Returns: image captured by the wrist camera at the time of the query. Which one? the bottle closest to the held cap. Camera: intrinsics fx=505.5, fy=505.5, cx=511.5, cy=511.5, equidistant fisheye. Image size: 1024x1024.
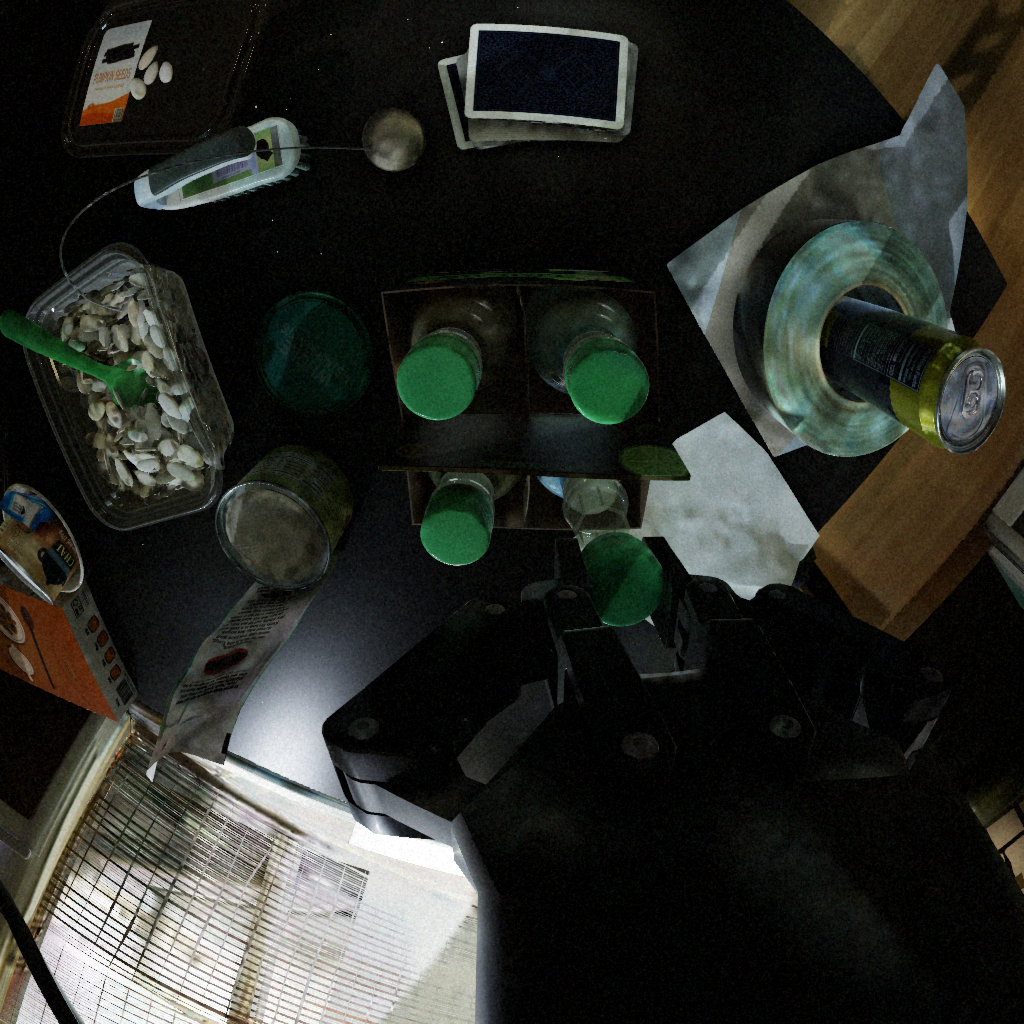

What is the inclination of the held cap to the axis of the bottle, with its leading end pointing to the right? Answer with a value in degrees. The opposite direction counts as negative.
-6
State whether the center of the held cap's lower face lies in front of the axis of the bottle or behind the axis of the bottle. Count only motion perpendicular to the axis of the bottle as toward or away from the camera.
Behind
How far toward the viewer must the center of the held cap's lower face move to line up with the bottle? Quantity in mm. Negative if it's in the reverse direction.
+2
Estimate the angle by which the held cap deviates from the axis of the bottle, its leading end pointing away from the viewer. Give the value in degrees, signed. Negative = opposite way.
+17
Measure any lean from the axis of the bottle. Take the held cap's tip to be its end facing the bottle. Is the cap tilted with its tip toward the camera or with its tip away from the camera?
It's tilted 17° with its tip away from the camera.
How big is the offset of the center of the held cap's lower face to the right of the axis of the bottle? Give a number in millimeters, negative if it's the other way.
+1
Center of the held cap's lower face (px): [613, 568]
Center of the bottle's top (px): [602, 530]
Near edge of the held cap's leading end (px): [603, 533]
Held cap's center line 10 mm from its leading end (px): [619, 579]
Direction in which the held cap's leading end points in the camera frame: [0.00, -0.22, 0.98]
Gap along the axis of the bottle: 21 mm
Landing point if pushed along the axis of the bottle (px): [604, 533]
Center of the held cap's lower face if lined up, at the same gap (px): [611, 565]
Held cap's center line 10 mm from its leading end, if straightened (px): [618, 587]
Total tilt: 18 deg
